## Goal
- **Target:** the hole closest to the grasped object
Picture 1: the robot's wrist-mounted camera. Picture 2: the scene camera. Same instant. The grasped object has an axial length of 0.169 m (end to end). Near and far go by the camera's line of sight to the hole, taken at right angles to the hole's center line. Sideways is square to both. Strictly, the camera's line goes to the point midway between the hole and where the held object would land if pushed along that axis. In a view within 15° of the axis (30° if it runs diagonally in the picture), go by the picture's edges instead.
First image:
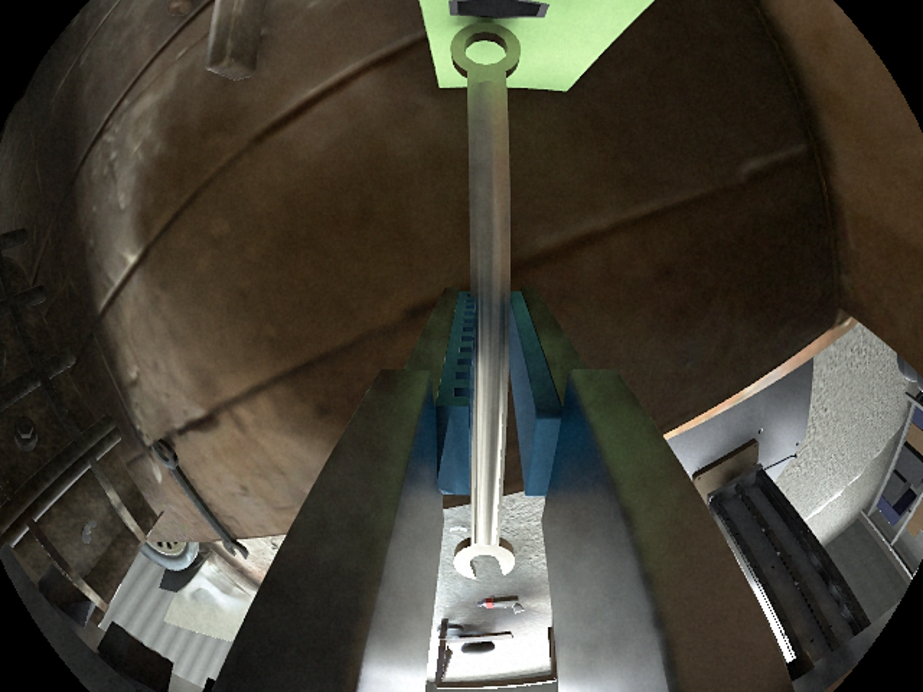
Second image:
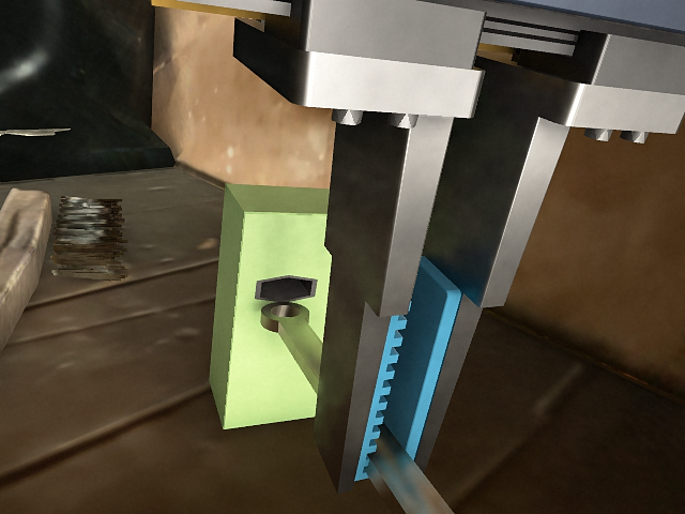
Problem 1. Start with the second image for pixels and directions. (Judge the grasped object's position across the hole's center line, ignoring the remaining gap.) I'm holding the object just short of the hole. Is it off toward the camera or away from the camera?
It's off away from the camera.
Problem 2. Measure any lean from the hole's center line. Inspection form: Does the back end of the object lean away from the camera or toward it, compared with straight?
The back end leans 5° toward the camera.
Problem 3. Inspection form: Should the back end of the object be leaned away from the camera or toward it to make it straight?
The back end should be leaned 5° away from the camera.
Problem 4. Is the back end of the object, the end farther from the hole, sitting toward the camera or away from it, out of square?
Toward the camera
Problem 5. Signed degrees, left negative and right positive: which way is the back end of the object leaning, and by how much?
+3°
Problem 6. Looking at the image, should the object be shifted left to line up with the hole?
No
